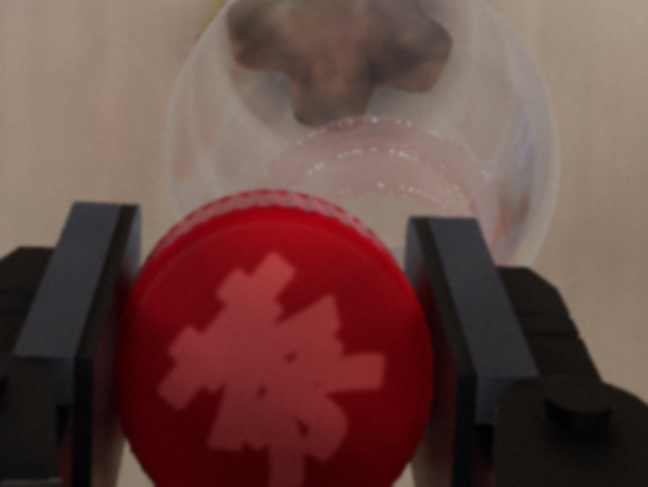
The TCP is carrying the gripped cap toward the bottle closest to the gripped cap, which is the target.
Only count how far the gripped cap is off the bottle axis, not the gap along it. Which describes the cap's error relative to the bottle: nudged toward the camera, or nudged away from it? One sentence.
It's nudged toward the camera.
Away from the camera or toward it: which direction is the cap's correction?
Away from the camera.
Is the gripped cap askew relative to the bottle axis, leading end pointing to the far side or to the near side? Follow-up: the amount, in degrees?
far side, 10°
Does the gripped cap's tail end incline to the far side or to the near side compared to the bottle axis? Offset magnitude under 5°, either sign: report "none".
near side
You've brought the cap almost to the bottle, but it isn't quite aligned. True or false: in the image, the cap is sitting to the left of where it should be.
True
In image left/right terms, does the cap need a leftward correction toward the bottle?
No
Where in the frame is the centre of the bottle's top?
(381, 295)
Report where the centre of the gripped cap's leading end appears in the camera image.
(270, 340)
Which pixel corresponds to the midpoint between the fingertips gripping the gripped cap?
(270, 325)
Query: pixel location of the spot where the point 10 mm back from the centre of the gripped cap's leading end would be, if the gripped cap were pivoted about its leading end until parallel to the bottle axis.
(266, 380)
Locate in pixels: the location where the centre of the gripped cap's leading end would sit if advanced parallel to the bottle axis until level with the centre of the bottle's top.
(275, 290)
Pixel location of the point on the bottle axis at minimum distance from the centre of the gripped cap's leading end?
(388, 346)
